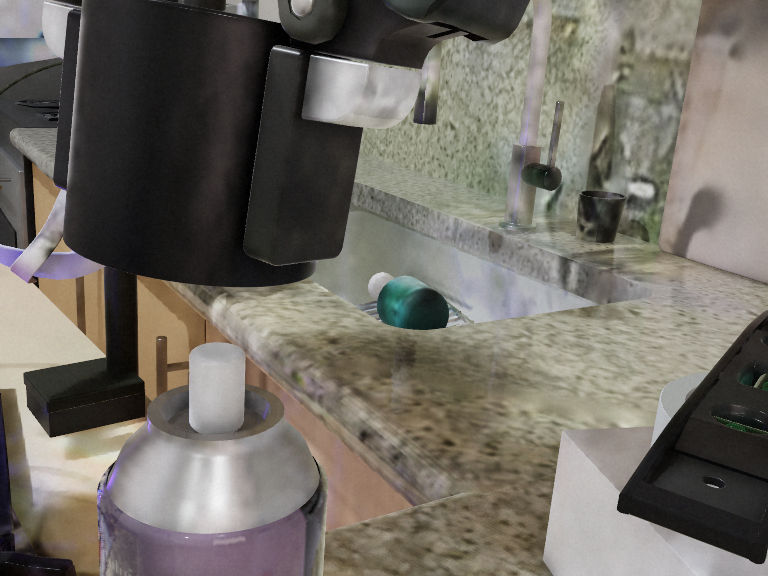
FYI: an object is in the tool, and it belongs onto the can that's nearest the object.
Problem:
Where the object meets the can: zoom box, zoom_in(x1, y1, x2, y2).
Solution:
zoom_in(0, 50, 400, 450)
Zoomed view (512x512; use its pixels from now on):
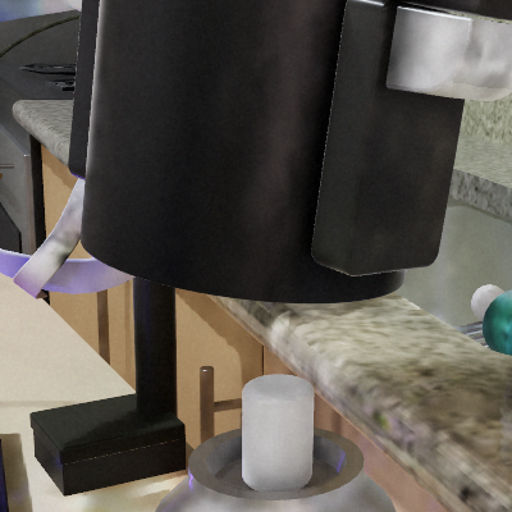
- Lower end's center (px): (248, 256)

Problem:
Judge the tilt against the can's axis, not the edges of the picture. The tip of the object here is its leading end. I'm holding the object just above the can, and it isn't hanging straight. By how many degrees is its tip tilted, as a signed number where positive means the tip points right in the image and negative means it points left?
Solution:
-7°

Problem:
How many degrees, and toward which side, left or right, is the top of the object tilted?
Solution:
7 degrees, right
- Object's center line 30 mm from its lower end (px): (272, 71)
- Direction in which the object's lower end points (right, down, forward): [-0.18, 0.95, 0.25]
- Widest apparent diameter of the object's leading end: 327 px
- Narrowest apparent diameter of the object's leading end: 78 px

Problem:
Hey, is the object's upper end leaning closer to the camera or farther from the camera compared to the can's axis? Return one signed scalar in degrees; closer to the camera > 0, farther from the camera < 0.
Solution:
-1
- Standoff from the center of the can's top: 22.2 mm
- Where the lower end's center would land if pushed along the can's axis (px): (248, 382)
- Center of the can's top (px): (278, 384)
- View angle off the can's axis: 68°
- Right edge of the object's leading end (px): (403, 275)
